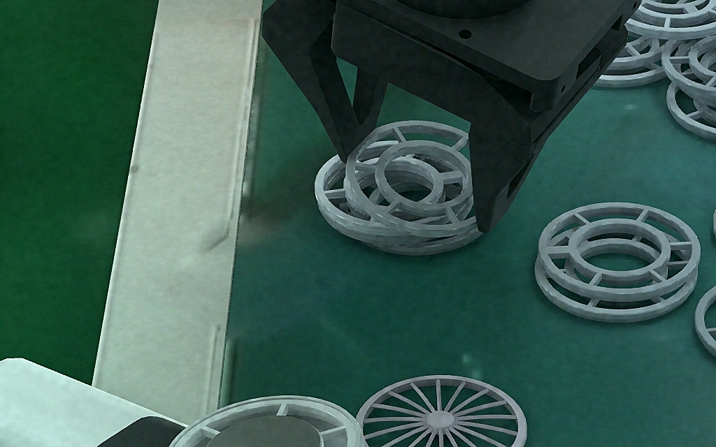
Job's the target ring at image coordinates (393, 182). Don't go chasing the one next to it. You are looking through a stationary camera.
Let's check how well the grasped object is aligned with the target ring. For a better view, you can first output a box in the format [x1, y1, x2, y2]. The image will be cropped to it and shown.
[150, 17, 580, 447]
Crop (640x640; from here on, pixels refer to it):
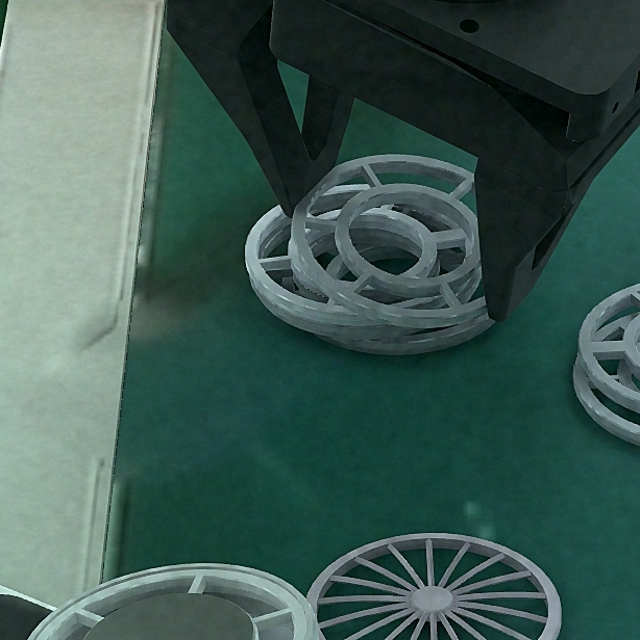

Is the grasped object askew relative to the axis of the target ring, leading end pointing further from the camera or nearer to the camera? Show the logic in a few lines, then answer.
If it were straight, the grasped object would be seen about 57° from end-on
It's seen about 47° from end-on
Its top leans 57 - 47 = 10° nearer to the camera, so its leading end points further from the camera
Final answer: Further

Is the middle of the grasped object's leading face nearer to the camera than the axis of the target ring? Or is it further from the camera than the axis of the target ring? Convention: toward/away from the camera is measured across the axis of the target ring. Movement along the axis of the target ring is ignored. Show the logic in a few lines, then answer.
Leading end at [408, 248], target ring at [361, 245]
Gap along the axis ≈ 7.7 mm
Pushed straight on, it lands at [408, 277]
Its miss has a component of 32.5 px nearer to the camera
Scale that way ≈ 2.46 px/mm
Offset = 32.5 / 2.46 = 13.2 mm
Final answer: Nearer

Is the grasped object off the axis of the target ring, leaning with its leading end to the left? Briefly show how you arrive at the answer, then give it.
Leading end at [408, 248]
10 mm back along its center line: [414, 215]
If it were straight, that would be at [407, 210]
The difference has a component of 6.4 px to the right
At about 4.57 px/mm, that's 6.4 / 4.57 = 1.4 mm
Its top leans asin(1.4 / 10) = 8° that way, so its leading end points to the left
Final answer: Yes

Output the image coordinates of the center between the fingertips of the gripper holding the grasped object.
[407, 253]

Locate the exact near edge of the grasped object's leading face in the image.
[407, 328]

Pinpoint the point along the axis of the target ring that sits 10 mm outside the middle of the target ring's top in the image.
[361, 208]
